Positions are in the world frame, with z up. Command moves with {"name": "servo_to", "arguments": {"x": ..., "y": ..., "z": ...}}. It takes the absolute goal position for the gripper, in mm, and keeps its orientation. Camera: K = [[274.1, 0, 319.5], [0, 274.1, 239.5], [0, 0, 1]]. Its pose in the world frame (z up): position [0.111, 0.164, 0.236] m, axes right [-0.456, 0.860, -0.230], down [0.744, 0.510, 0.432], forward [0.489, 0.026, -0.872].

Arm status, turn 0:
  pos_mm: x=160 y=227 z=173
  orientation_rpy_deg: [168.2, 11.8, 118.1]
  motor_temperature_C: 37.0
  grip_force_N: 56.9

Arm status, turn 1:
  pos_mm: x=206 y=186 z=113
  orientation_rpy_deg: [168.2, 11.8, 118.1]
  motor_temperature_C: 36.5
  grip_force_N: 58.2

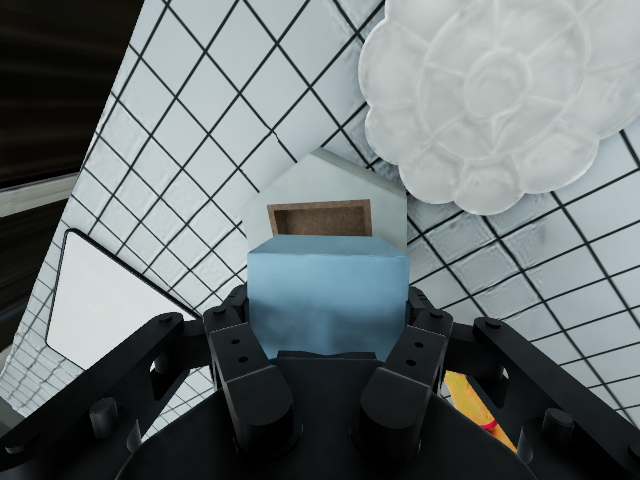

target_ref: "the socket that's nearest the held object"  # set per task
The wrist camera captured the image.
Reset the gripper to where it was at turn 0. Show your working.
Now at x=206 y=186 z=113
Move by x=-46 y=41 z=60
x: 206 - 46 = 160
y: 186 + 41 = 227
z: 113 + 60 = 173
Answer: {"name": "servo_to", "arguments": {"x": 160, "y": 227, "z": 173}}

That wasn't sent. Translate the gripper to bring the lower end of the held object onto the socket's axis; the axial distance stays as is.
{"name": "servo_to", "arguments": {"x": 208, "y": 172, "z": 113}}

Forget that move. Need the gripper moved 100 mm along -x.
{"name": "servo_to", "arguments": {"x": 106, "y": 186, "z": 113}}

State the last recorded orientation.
[168.2, 11.8, 118.1]
